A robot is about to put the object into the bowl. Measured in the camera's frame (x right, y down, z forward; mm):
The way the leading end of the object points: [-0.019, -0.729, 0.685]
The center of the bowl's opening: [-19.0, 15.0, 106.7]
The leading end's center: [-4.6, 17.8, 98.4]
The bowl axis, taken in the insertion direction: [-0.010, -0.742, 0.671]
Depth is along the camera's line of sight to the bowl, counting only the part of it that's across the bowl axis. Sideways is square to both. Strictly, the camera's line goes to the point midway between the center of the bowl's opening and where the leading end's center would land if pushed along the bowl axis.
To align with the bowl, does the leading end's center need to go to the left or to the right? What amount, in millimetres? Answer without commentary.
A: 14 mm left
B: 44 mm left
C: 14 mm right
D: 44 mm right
A
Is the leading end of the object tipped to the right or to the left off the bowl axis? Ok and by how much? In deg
0 degrees
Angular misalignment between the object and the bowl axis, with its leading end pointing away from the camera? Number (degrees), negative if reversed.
1
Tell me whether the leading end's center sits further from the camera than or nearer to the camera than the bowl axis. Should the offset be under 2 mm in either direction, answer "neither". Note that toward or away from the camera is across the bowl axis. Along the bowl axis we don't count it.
Nearer
